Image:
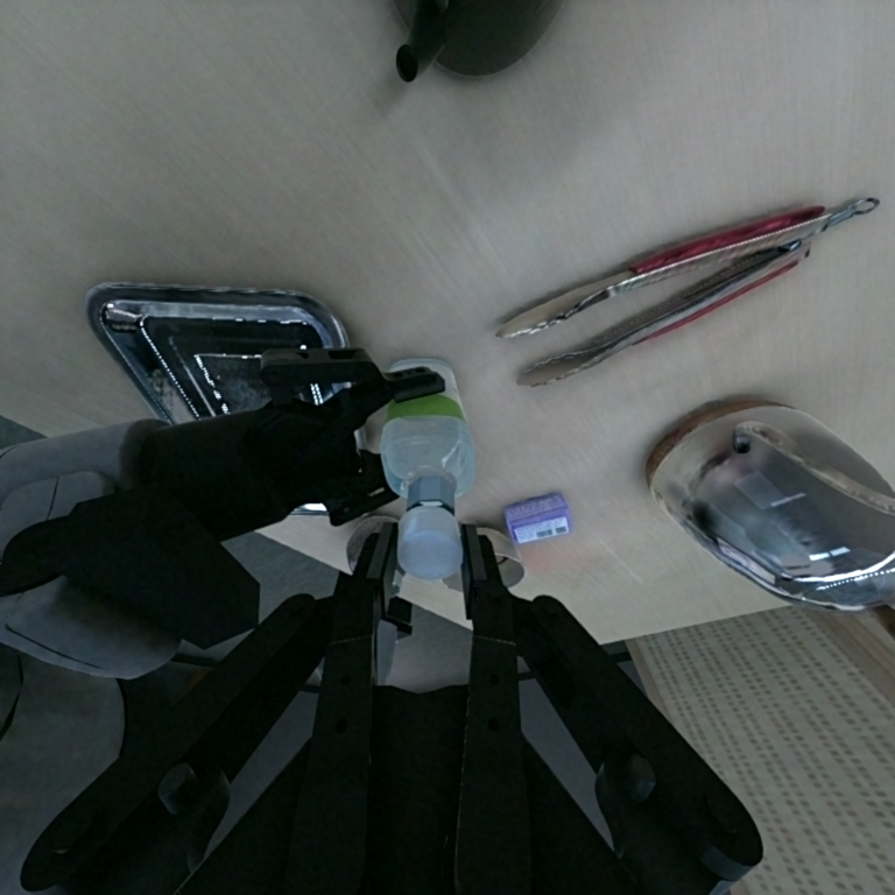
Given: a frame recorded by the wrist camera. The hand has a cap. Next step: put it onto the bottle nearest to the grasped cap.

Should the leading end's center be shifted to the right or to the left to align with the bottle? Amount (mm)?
1 mm right
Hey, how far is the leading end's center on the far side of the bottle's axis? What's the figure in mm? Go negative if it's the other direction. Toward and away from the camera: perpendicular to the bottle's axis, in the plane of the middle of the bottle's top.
5
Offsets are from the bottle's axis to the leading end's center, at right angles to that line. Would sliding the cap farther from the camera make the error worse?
Yes
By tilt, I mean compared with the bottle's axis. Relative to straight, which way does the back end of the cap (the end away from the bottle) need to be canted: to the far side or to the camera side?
Far side
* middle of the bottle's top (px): (430, 515)
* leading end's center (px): (428, 529)
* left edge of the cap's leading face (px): (398, 528)
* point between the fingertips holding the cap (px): (429, 545)
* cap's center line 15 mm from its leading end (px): (427, 550)
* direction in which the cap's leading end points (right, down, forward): [-0.02, -0.43, 0.90]
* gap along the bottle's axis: 6 mm
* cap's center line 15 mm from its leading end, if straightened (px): (427, 555)
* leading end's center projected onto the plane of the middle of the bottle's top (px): (429, 520)
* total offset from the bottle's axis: 5 mm
